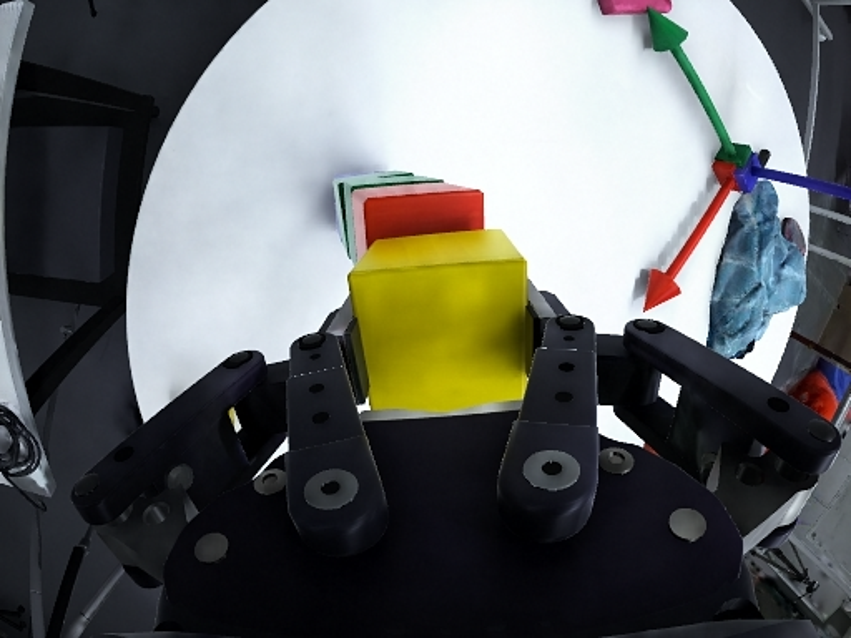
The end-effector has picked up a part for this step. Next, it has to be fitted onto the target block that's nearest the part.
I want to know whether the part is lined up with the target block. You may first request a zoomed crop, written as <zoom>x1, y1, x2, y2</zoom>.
<zoom>270, 130, 600, 460</zoom>
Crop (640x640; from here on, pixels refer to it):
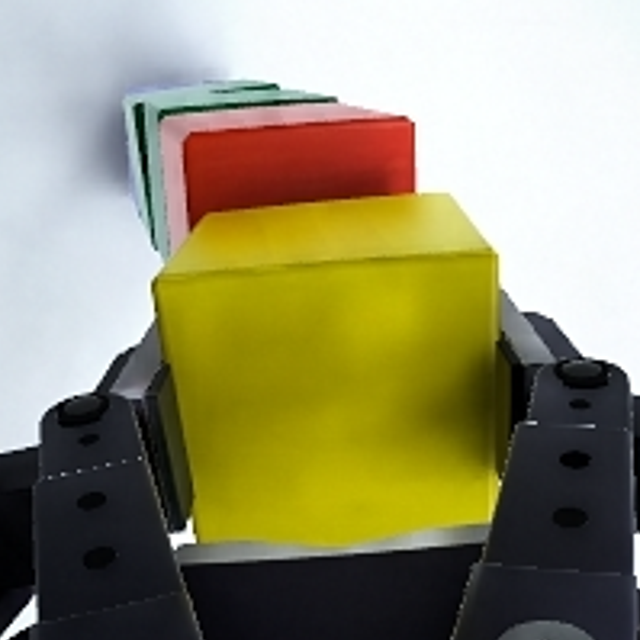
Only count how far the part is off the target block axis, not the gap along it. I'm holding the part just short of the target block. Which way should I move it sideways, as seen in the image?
Left.
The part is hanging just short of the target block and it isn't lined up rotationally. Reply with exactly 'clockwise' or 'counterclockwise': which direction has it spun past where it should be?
counterclockwise
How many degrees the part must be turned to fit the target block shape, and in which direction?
3.1° clockwise
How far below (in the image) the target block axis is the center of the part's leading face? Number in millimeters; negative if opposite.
+14.7
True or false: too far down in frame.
True
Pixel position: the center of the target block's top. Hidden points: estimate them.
(309, 239)
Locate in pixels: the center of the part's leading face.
(337, 318)
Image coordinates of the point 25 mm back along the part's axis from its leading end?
(339, 365)
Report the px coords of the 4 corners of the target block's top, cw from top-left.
(180, 134), (418, 116), (418, 332), (202, 364)
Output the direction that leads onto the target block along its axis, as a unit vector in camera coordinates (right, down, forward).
[-0.27, -0.38, 0.88]
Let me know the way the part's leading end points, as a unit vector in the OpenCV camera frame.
[0.03, -0.38, 0.92]
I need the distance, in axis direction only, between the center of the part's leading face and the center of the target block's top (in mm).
9.1 mm
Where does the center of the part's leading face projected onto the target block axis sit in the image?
(322, 250)
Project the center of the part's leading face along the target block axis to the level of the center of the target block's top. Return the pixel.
(323, 305)
